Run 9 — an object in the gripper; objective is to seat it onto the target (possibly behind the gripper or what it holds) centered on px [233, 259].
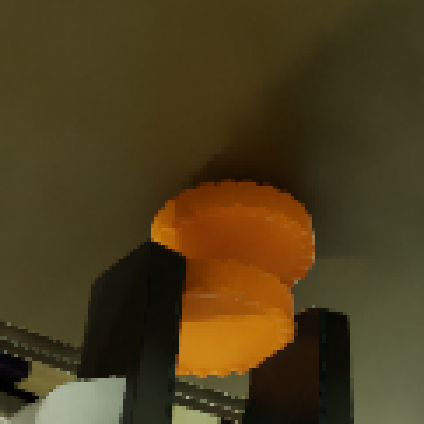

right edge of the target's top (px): [316, 257]
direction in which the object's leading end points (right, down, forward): [-0.03, -0.70, 0.71]
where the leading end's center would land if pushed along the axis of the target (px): [205, 254]

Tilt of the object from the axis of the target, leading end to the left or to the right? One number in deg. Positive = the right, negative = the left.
0
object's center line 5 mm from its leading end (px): [205, 329]
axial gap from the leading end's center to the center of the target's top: 11.9 mm
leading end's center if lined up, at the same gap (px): [235, 311]

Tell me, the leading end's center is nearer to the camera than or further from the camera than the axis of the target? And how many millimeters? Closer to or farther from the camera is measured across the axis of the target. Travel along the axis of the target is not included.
1.9 mm nearer

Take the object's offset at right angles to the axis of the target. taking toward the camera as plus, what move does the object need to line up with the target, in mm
-1.9 mm
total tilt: 1 deg
